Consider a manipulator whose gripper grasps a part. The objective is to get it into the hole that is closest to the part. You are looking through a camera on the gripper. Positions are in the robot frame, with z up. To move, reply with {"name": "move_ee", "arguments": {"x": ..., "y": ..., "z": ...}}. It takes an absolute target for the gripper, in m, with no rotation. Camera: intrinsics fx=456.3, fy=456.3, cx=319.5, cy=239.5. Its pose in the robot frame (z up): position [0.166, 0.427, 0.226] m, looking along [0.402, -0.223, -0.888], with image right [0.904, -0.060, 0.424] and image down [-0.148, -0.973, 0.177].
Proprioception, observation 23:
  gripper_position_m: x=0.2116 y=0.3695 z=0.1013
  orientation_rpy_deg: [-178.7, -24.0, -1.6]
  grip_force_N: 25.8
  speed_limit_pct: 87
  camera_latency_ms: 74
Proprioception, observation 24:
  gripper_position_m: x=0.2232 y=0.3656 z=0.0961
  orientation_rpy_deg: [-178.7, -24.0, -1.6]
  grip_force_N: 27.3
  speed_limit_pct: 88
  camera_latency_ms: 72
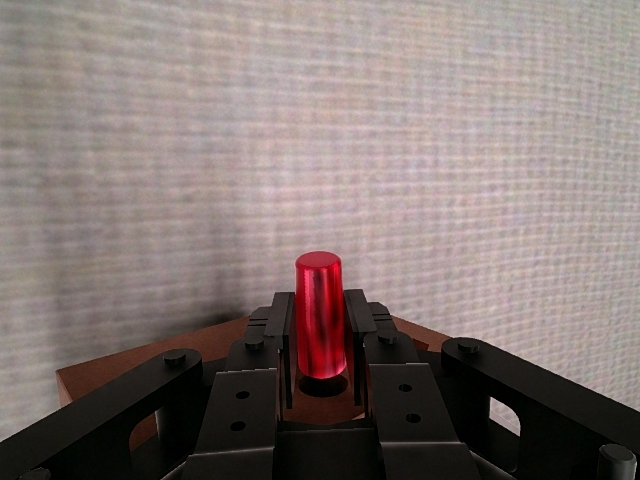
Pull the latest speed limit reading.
88%
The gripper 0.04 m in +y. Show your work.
Now at x=0.2232 y=0.3656 z=0.0961
Move by x=0.0000 y=0.0400 z=0.0000
x: 0.2232 + 0.0000 = 0.2232
y: 0.3656 + 0.0400 = 0.4056
z: 0.0961 + 0.0000 = 0.0961
=> {"name": "move_ee", "arguments": {"x": 0.2232, "y": 0.4056, "z": 0.0961}}
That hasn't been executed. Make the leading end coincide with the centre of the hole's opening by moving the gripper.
{"name": "move_ee", "arguments": {"x": 0.2221, "y": 0.3588, "z": 0.0981}}
